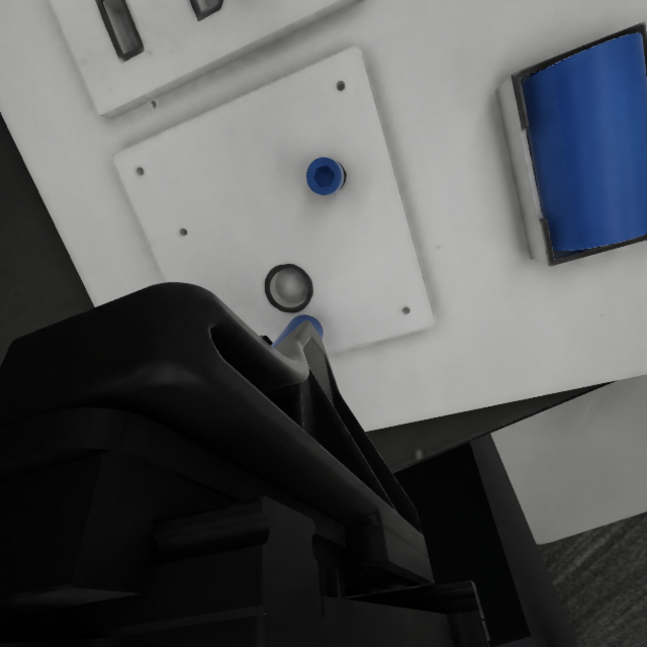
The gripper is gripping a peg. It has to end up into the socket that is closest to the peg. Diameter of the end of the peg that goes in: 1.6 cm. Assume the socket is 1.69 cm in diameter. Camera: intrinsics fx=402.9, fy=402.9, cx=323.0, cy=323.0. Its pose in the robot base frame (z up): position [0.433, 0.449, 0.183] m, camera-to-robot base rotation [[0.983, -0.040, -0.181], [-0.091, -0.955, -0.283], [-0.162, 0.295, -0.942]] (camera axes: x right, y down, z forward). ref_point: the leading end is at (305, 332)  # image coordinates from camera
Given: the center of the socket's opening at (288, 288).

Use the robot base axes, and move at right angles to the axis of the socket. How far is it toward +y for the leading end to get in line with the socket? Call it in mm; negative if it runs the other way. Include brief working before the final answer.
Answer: Move to the right ≈ -8.3 mm, along [1.00, -0.09, 0.00]
Move toward the bottom of the picture ≈ -17.8 mm, along [-0.09, -1.00, 0.00]
y: -8.3 × -0.09 + -17.8 × -1.0 = 18.5 mm
Answer: 18.5

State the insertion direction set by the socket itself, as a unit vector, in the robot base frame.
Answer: [0.00, 0.00, -1.00]

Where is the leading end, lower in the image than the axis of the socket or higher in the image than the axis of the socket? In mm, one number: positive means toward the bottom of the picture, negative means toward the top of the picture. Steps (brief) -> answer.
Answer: Leading end at (305, 332), socket at (288, 288)
Gap along the axis ≈ 5.3 mm
Pushed straight in, it lands at (307, 328)
Its miss has a component of 38.8 px toward the bottom of the picture
Scale that way ≈ 2.18 px/mm
Offset = 38.8 / 2.18 = 17.8 mm
Answer: 17.8

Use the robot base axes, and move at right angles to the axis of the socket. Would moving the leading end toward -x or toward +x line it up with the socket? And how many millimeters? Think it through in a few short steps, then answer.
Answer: Move to the right ≈ -8.3 mm, along [1.00, -0.09, 0.00]
Move toward the bottom of the picture ≈ -17.8 mm, along [-0.09, -1.00, 0.00]
x: -8.3 × 1.0 + -17.8 × -0.09 = -6.7 mm
Answer: 6.7 mm -x

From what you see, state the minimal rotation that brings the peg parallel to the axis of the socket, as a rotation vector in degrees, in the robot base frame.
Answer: [1, -1, 0]

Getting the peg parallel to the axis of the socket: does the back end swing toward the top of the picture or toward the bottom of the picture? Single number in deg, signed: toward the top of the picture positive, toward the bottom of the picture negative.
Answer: -1

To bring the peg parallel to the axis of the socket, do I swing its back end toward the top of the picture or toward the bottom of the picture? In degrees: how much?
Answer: 1° down

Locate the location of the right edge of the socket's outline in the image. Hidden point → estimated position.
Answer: (308, 289)

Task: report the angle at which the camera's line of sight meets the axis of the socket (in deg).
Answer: 19

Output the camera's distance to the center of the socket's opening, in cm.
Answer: 17.8 cm

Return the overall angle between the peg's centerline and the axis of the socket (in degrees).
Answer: 1
